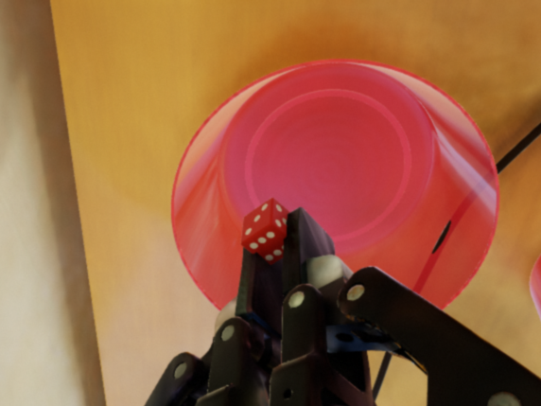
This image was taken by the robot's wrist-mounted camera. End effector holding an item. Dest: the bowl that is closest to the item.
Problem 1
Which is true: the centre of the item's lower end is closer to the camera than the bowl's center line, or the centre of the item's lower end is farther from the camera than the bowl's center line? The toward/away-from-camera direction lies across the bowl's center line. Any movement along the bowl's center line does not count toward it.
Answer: closer
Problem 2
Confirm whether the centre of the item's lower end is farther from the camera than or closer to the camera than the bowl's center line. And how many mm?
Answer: closer, 7.8 mm
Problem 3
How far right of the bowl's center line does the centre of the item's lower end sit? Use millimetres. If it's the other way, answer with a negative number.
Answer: -21.7
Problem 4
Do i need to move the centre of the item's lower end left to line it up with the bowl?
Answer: no
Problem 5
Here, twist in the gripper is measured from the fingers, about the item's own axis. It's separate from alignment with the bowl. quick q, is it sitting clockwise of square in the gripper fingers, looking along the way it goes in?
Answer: no
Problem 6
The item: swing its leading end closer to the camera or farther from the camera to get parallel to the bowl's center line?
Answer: farther
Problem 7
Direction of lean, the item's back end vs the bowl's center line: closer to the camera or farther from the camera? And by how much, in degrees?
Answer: farther, 13°
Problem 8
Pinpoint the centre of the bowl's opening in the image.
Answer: (331, 226)
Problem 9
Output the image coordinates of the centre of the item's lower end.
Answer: (271, 218)
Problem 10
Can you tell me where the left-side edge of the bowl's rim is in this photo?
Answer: (173, 233)
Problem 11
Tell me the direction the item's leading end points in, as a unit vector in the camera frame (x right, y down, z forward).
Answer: [0.03, -0.68, 0.74]
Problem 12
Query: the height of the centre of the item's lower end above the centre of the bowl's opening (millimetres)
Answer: 5.8 mm
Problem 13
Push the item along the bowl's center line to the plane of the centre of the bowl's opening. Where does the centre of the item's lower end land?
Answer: (271, 210)
